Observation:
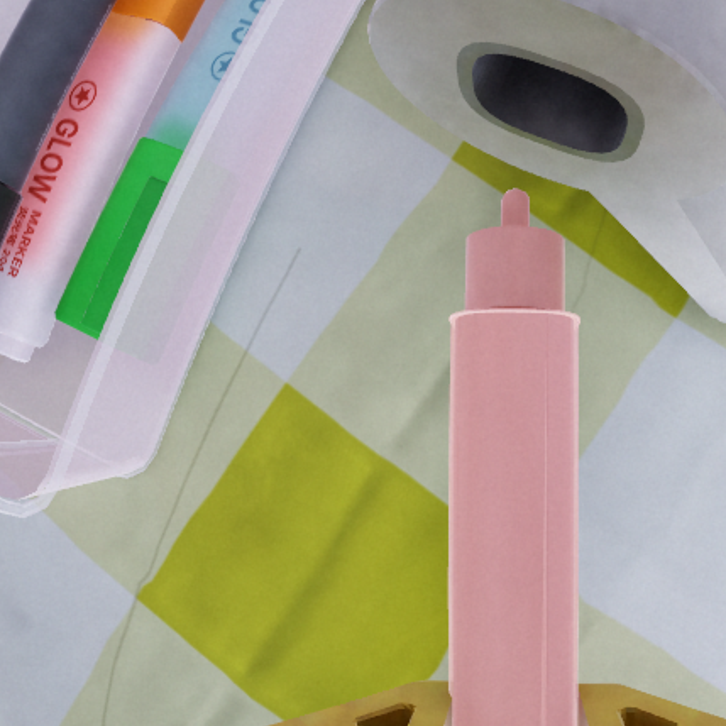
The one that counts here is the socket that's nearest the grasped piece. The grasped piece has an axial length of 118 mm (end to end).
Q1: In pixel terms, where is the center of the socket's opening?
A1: [548, 106]

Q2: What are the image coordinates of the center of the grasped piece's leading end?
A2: [515, 189]

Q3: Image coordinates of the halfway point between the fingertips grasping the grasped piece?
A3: [513, 713]

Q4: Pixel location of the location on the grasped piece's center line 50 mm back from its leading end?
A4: [513, 627]

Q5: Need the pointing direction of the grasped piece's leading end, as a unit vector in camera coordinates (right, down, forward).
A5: [0.00, -0.98, 0.20]

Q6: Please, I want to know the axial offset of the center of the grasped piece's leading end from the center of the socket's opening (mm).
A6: 11.2 mm

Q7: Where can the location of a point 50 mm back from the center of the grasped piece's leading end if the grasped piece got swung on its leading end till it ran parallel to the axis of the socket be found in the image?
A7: [354, 595]

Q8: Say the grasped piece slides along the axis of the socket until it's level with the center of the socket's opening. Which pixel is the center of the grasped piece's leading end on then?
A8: [548, 110]

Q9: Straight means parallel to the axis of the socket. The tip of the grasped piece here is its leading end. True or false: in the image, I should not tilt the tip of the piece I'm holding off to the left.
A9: True

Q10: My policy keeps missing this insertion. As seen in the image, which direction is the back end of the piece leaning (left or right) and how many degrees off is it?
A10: Right, 20 degrees

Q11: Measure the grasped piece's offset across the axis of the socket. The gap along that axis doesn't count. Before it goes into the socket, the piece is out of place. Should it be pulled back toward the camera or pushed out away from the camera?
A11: Pulled back

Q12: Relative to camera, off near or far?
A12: Far
